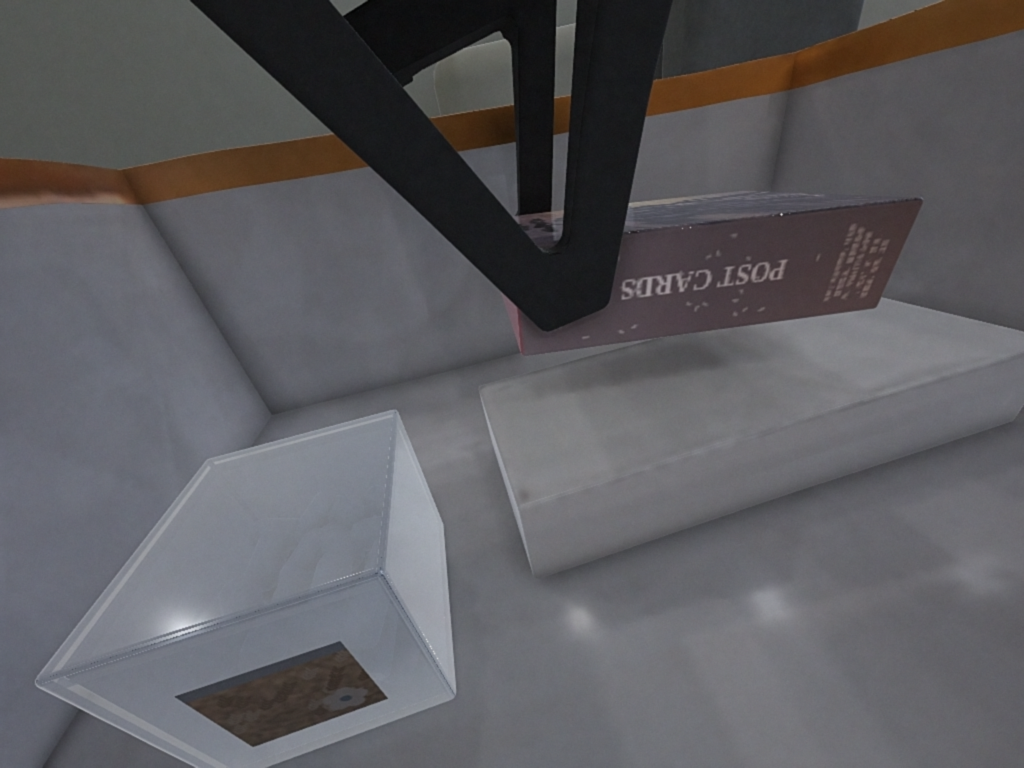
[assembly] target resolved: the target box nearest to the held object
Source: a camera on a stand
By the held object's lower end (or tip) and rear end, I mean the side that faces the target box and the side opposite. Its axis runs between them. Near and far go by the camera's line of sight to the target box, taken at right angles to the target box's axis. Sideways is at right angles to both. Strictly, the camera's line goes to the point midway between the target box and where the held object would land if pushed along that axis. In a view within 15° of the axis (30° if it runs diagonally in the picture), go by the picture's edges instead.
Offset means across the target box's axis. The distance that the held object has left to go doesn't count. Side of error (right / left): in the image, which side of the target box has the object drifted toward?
Left
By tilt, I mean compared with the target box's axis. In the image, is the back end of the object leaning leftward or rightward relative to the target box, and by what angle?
Rightward, 4°
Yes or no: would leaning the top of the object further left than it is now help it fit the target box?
yes
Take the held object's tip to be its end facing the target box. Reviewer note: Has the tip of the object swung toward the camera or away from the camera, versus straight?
The tip has swung 2° toward the camera.
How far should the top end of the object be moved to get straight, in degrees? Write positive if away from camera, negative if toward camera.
-2°
